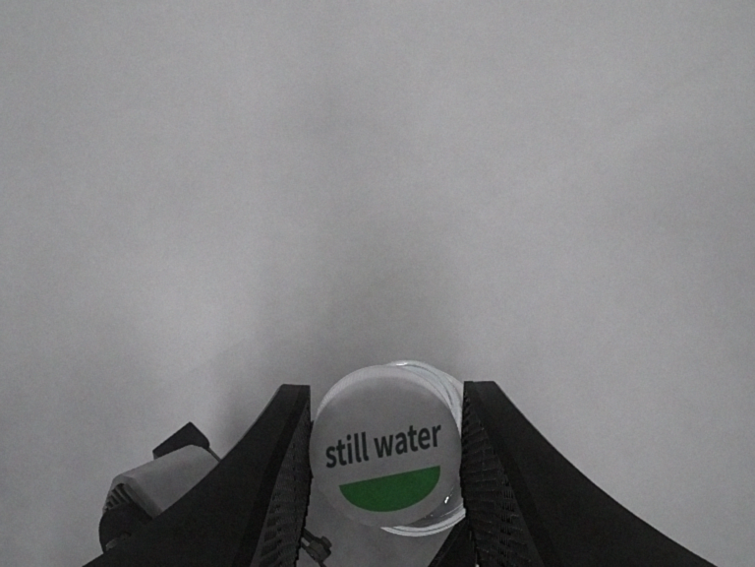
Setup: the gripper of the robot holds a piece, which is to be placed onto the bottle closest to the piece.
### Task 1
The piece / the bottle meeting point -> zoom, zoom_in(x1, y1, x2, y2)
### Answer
zoom_in(280, 227, 620, 567)
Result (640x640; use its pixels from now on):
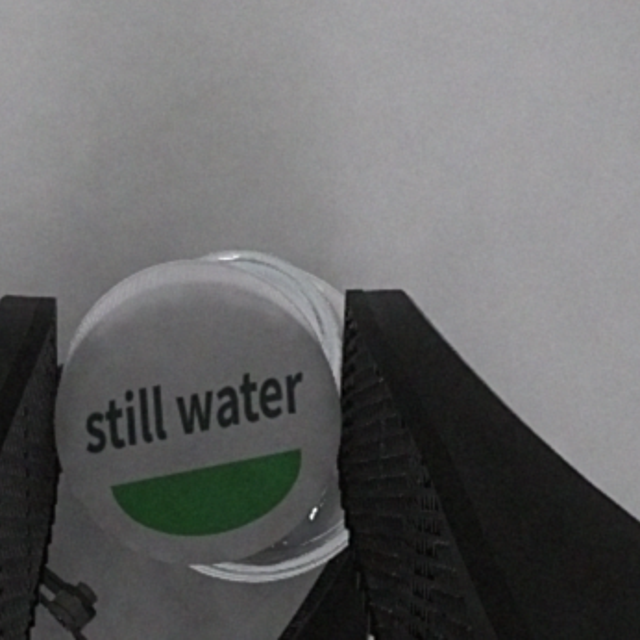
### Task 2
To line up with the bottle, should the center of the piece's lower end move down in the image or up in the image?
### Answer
Up
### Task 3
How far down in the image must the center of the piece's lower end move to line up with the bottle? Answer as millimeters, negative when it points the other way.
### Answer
-8.8
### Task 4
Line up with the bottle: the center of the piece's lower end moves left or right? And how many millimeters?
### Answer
4.8 mm right
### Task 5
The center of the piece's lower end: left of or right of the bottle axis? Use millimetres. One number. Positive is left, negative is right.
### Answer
+4.8
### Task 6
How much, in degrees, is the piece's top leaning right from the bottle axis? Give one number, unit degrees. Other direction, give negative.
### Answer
+5
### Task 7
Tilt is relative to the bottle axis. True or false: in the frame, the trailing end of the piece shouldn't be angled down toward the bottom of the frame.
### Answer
True
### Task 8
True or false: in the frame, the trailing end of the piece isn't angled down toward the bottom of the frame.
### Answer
False
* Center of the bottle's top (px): (238, 340)
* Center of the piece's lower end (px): (195, 392)
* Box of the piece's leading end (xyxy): [61, 258, 329, 524]
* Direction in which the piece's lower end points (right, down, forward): [-0.02, -0.04, 1.00]
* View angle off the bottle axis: 11°
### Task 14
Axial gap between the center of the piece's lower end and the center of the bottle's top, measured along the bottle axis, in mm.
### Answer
Can't tell exactly when looking along the axis: about 8 to 24 mm. A side view would help.
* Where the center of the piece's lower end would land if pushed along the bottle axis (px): (202, 409)
